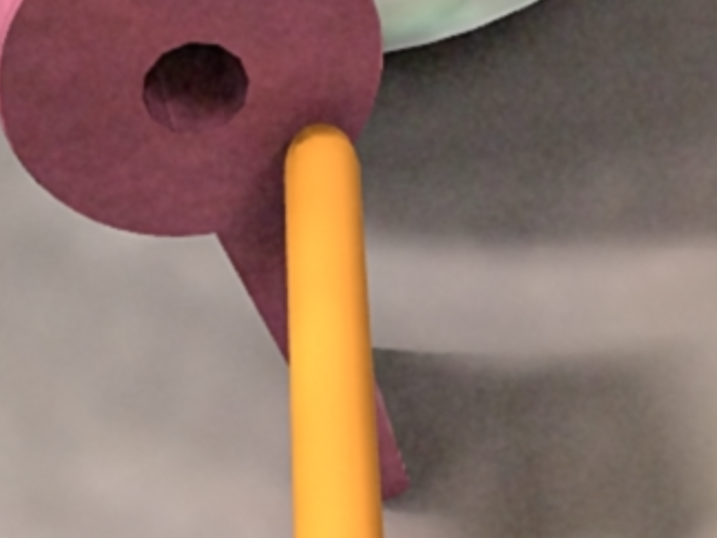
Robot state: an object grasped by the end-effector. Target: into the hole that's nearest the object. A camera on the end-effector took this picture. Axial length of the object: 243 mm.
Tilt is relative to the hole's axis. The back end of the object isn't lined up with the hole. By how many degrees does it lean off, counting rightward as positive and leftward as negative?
-12°
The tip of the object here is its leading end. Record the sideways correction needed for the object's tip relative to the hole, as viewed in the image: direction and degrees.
Left, 12°
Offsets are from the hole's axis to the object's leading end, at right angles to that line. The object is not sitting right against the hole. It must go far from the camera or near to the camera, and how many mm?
Near to the camera, by 8 mm.
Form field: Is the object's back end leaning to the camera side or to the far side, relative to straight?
The back end leans 4° to the camera side.
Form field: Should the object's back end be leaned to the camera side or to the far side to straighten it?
The back end should be leaned 4° to the far side.
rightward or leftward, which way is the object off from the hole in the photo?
rightward
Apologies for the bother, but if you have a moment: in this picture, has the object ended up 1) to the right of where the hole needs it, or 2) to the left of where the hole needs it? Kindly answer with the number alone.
1
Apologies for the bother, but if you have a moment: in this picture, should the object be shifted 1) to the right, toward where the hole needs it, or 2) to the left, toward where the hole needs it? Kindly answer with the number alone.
2
